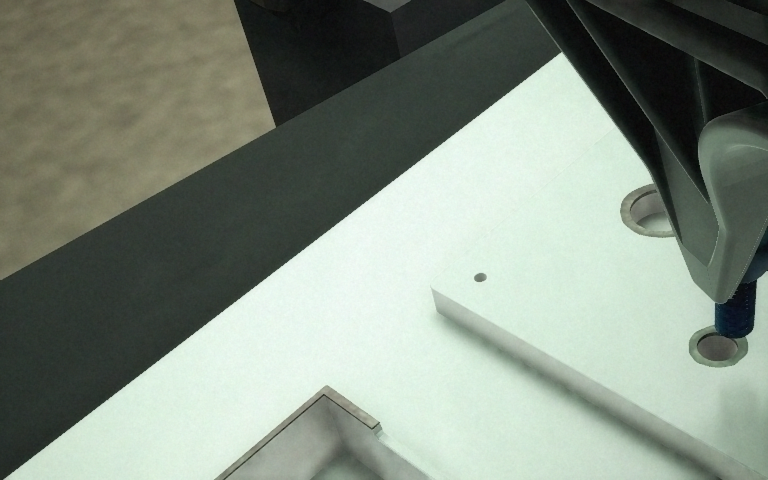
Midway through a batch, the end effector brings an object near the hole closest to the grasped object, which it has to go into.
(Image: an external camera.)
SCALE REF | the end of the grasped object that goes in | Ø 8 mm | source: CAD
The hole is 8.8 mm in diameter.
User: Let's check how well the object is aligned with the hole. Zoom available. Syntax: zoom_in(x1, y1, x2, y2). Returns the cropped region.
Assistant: zoom_in(568, 240, 768, 440)
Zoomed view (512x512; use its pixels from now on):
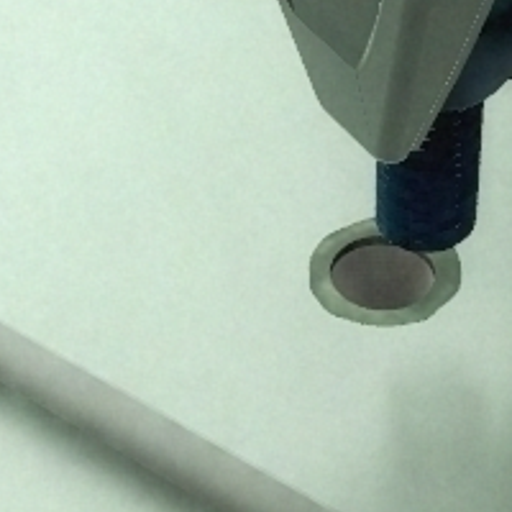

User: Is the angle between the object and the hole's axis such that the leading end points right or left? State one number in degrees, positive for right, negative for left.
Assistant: -1.4

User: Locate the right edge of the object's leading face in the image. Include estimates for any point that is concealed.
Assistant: x=477, y=219

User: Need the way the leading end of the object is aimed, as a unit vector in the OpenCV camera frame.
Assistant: [0.19, 0.69, 0.70]

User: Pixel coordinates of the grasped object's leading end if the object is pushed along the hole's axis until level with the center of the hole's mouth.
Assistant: x=425, y=331

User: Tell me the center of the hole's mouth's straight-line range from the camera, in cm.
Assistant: 26.3 cm

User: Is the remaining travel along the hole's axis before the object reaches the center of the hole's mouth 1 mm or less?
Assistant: no

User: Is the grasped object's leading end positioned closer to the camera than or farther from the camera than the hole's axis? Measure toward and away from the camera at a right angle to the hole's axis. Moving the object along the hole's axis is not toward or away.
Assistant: closer

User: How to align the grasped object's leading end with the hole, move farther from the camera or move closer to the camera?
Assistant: farther

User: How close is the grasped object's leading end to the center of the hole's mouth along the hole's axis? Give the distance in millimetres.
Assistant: 14.3 mm

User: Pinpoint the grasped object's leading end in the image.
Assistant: x=425, y=218

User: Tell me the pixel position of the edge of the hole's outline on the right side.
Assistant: x=435, y=274

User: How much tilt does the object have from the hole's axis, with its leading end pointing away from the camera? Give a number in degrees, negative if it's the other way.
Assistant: 3.8

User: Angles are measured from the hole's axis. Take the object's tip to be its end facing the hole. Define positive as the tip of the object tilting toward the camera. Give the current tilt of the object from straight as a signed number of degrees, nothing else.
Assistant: -3.8

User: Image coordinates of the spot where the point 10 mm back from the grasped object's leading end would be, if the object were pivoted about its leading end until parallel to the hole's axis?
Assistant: x=425, y=133
